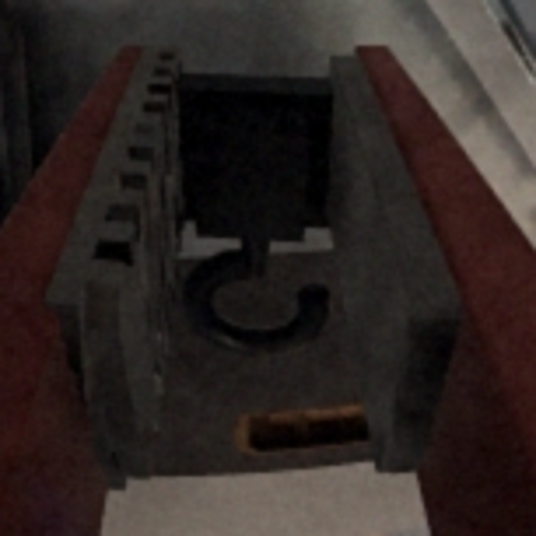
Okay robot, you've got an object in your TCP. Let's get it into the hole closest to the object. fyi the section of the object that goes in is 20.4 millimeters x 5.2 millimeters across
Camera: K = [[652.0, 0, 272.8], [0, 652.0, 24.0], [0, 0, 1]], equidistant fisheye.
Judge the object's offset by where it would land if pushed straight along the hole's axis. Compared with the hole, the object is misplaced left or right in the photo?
Left
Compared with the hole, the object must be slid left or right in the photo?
Right
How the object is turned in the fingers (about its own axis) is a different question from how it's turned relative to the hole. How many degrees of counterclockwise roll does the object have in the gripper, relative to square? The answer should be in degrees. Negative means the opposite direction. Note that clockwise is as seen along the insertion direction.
-6
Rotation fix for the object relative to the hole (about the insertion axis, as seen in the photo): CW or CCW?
CCW
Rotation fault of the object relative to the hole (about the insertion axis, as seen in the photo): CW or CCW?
CW
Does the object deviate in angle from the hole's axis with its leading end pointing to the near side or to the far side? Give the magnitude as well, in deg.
Near side, 2°
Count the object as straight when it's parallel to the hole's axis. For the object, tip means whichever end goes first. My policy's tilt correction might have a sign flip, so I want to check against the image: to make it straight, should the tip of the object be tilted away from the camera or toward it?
The tip should be tilted away from the camera.
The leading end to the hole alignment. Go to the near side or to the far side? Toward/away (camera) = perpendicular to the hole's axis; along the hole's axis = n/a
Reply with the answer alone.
Near side
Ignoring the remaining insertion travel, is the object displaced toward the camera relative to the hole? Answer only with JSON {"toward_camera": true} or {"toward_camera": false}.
{"toward_camera": false}
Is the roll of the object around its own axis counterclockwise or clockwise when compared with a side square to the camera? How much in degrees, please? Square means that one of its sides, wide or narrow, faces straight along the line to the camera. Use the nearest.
Clockwise, 5°
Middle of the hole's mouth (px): (313, 428)
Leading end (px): (255, 353)
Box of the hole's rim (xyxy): [244, 404, 382, 451]
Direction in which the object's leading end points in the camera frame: [-0.01, 0.93, 0.37]
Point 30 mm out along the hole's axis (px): (326, 308)
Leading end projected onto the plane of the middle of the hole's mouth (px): (256, 412)
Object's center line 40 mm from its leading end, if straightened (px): (255, 119)
